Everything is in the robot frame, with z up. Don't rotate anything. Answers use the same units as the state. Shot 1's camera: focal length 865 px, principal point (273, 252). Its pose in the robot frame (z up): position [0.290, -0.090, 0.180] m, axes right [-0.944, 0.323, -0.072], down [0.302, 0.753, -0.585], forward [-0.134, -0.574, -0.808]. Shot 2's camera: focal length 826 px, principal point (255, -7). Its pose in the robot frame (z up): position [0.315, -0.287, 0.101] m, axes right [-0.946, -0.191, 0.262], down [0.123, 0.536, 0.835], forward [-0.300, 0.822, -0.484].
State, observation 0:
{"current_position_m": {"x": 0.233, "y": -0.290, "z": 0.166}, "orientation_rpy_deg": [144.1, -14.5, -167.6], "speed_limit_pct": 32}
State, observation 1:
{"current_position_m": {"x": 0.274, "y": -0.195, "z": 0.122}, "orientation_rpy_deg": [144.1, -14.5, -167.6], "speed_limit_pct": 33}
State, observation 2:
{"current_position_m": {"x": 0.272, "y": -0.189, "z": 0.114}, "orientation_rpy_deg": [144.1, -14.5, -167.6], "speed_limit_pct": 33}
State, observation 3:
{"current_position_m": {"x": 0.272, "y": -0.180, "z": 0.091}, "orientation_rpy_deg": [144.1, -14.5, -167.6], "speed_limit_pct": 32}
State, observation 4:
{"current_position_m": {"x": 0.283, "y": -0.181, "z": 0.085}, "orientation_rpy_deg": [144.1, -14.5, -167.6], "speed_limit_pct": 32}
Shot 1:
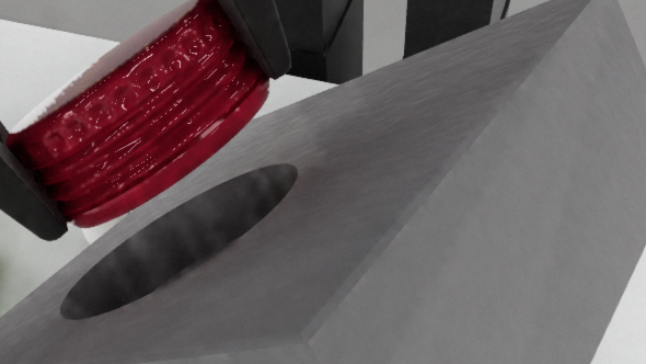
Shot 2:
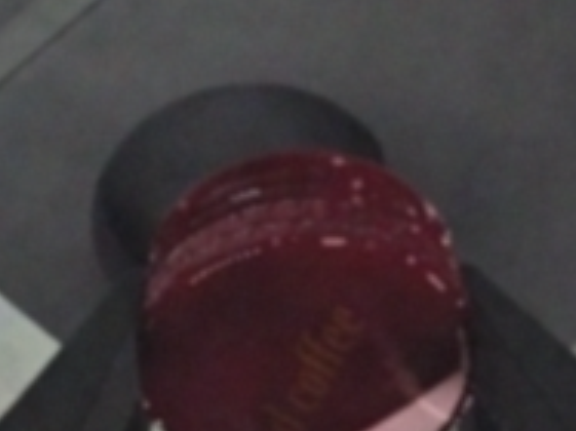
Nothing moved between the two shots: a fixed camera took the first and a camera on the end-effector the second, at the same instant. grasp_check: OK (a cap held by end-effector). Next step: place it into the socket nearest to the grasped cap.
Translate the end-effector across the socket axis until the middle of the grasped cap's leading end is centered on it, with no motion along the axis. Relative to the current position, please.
{"x": 0.006, "y": 0.001, "z": -0.001}
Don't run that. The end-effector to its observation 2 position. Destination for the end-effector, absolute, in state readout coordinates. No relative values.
{"x": 0.272, "y": -0.189, "z": 0.114}
